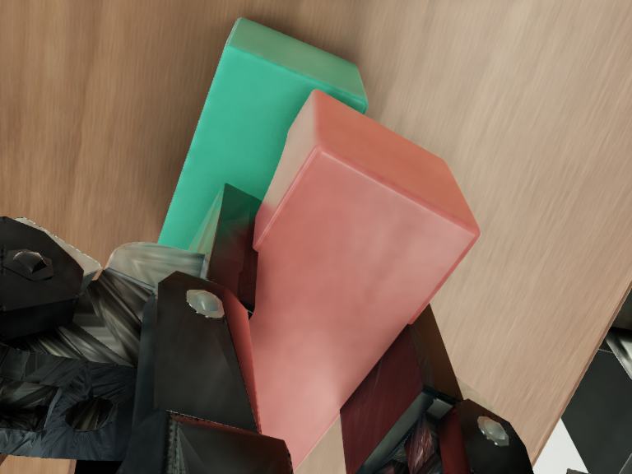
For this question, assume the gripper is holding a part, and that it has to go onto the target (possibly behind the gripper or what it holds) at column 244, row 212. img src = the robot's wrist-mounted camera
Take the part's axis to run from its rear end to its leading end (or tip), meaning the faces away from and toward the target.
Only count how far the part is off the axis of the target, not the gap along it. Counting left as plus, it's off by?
-12 mm
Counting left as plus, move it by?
12 mm
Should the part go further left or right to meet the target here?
left
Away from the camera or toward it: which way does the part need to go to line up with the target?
toward
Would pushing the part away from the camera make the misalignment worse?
Yes
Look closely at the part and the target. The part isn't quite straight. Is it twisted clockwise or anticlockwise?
clockwise
